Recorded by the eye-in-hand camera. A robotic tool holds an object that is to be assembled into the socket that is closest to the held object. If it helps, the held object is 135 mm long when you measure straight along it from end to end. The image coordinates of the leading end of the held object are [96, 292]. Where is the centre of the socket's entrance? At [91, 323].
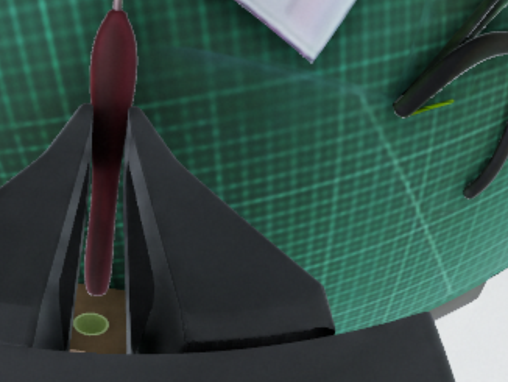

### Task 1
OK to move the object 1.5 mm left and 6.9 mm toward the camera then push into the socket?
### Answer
Not yet. That move goes the wrong way. Move the object 1.5 mm left and 6.9 mm away from the camera. Then guide it straight in.

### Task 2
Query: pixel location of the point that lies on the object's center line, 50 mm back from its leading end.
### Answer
[105, 181]

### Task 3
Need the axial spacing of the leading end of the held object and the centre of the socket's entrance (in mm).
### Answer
29.3 mm

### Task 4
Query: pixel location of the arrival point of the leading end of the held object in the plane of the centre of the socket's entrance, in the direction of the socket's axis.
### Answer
[94, 337]
